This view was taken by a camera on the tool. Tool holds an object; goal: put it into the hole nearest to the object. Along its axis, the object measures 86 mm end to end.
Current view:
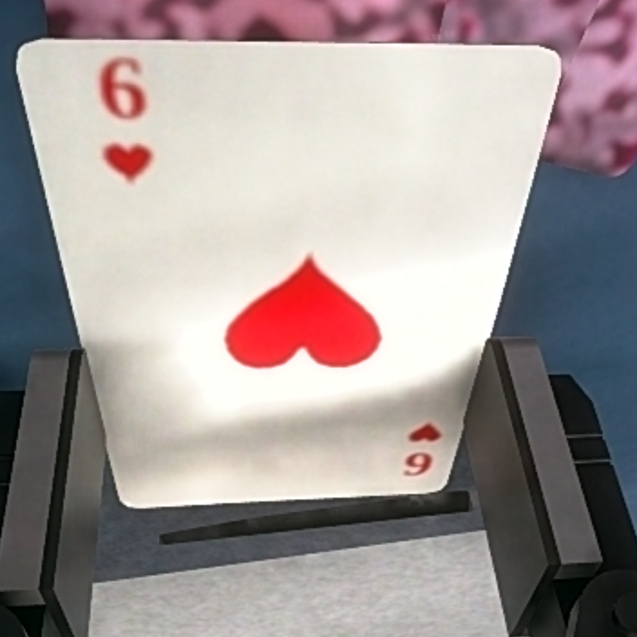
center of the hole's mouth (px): (314,517)
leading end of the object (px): (285,500)
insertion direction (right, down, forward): [0.11, 0.67, 0.74]
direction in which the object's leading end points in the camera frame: [-0.05, 0.63, 0.78]
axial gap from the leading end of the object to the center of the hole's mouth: 16 mm
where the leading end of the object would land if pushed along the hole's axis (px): (298,549)
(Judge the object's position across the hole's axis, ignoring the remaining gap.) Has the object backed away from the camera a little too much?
No
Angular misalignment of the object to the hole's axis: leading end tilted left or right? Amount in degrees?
left, 8 deg
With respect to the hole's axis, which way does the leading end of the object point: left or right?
left
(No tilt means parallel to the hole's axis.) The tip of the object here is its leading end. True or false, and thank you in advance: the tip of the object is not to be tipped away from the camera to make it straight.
True
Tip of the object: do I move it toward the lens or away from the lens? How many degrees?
Toward the lens, 5°
